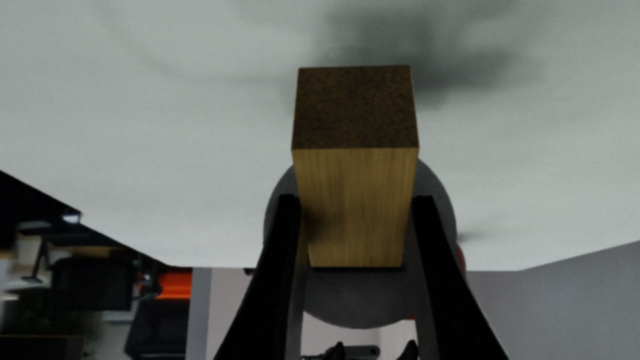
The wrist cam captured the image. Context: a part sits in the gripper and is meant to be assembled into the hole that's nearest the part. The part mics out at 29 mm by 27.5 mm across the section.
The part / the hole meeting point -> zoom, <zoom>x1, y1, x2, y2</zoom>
<zoom>160, 30, 460, 330</zoom>
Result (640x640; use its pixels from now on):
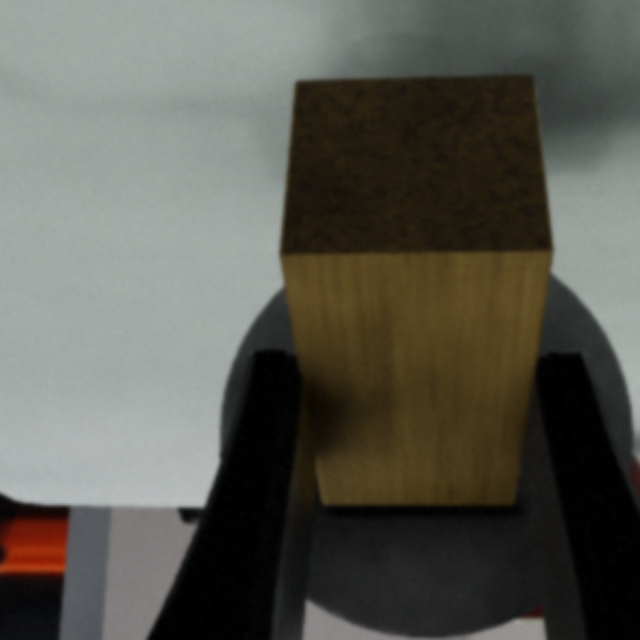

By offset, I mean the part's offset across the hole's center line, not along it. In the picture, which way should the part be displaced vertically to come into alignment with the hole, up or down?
Up

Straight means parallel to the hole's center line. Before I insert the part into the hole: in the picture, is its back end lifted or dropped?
Lifted

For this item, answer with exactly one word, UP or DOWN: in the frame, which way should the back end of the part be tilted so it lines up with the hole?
DOWN
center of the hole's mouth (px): [423, 422]
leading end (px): [417, 425]
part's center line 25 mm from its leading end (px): [416, 332]
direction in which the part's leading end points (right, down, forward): [0.06, 0.59, 0.80]
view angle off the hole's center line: 11°
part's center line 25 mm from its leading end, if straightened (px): [416, 391]
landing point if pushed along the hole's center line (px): [417, 434]
